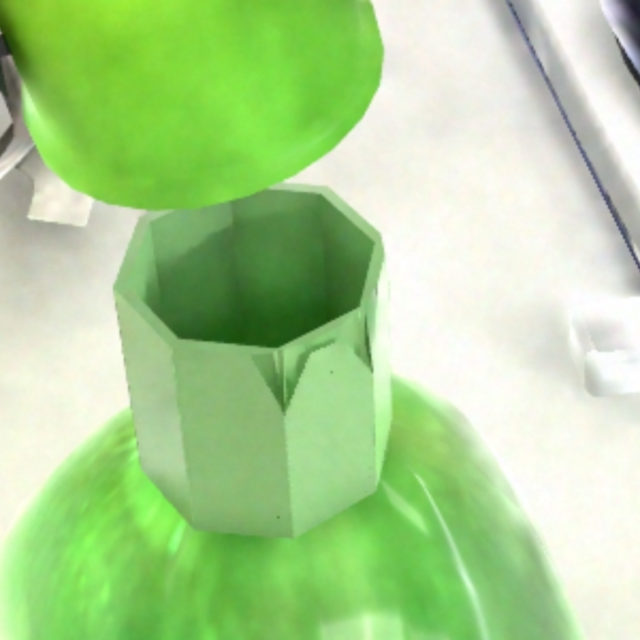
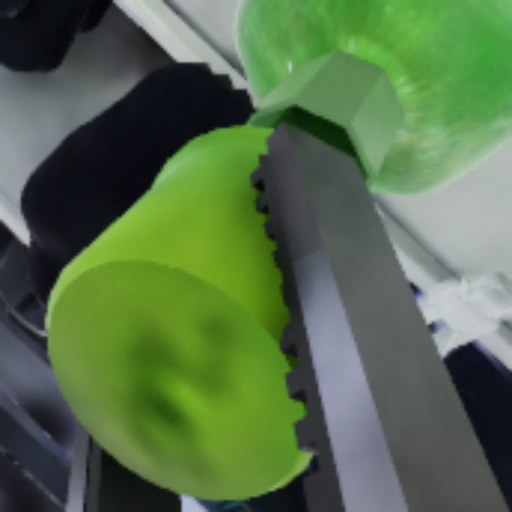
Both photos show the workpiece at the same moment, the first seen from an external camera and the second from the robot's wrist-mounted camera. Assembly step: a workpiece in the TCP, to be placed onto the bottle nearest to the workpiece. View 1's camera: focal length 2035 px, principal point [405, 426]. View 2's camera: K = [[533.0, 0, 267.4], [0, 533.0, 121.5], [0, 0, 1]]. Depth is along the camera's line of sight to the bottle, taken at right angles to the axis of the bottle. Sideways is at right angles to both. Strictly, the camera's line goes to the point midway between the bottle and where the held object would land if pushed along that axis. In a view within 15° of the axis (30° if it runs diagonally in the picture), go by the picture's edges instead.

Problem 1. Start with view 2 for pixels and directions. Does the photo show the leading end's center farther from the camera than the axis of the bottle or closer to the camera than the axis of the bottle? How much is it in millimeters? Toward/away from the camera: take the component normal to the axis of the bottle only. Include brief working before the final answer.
View 2: leading end at [256, 232], bottle at [300, 167]
View 1: leading end at [206, 83], bottle at [251, 263]
Let g be the gap along the axis, d the offset away from view 2's camera, and s the offset to the right in view 2
s ≈ 0.2 mm
In view 2 it looks 12.7 mm out along the axis: 0.6 g + 0.8 d = 12.7
In view 1 it looks -2.9 mm across the axis (right is positive): 0.95 d - 0.31 s = -2.9
Solving: g = 25.1 mm, d = -3.0 mm
=> closer, 3.0 mm
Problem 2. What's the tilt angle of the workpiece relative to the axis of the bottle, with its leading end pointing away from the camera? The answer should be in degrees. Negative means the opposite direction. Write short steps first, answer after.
Leading end at [256, 232]
30 mm back along its center line: [159, 361]
If it were straight, that would be at [150, 385]
The difference has a component of 21.9 px closer to the camera
At about 4.67 px/mm, that's 21.9 / 4.67 = 4.7 mm
Its back end leans asin(4.7 / 30) = 9° that way, so its leading end points farther from the camera
=> 9
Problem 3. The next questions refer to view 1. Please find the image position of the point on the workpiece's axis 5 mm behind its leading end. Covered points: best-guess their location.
[195, 46]
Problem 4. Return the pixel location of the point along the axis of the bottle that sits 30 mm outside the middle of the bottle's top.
[230, 37]
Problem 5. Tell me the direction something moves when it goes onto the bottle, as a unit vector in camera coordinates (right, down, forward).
[0.02, 0.70, 0.72]
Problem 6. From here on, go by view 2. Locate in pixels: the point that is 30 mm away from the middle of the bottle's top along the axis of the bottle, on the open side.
[235, 261]
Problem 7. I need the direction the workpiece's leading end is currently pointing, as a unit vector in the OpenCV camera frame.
[0.34, -0.29, 0.89]
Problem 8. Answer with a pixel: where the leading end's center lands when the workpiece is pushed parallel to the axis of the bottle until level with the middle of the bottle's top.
[307, 158]
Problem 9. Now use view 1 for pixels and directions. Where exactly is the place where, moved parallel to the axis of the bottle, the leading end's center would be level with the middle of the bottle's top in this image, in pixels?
[226, 269]
